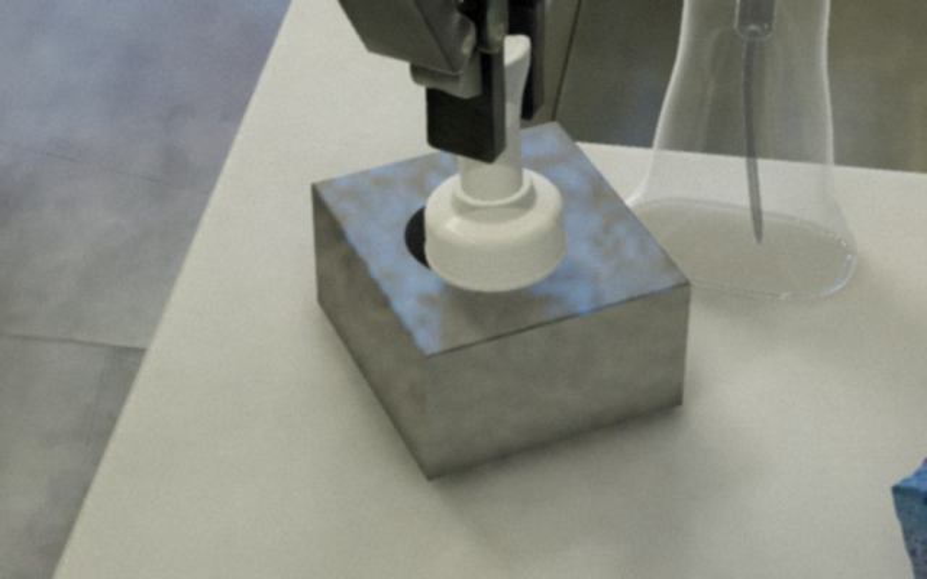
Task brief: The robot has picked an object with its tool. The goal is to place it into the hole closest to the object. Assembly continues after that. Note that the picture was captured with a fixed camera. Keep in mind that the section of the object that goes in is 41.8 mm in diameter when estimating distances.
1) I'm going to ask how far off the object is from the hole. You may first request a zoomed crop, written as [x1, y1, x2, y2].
[360, 50, 670, 360]
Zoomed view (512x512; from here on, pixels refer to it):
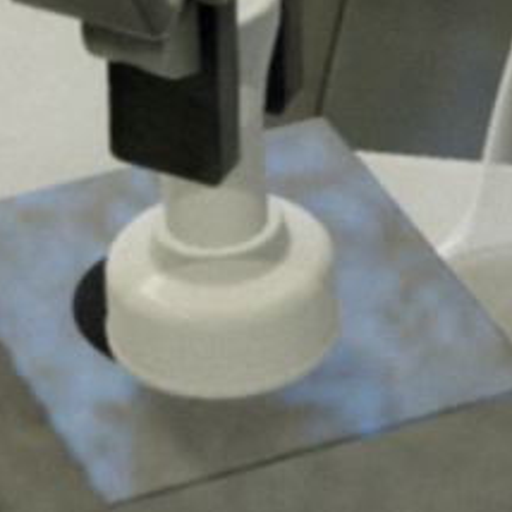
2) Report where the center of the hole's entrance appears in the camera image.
(189,304)
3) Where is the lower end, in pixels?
(224,327)
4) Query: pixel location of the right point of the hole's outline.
(306,305)
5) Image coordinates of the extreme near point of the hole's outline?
(188,377)
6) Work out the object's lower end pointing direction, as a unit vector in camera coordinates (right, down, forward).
[0.07, 0.79, 0.61]
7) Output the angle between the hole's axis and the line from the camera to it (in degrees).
53°
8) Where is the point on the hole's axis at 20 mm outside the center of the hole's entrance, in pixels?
(189,215)
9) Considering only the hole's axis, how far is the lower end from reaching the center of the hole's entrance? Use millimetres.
6.9 mm
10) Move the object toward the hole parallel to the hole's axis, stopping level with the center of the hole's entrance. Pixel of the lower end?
(224,357)
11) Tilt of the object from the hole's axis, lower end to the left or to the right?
right
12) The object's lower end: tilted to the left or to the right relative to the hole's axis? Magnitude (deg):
right, 4°
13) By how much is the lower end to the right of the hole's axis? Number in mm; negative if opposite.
+6.4
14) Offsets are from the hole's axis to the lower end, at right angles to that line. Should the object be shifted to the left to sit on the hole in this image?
Yes
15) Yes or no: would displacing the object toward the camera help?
No
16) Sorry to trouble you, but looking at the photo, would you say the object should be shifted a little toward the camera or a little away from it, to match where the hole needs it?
away
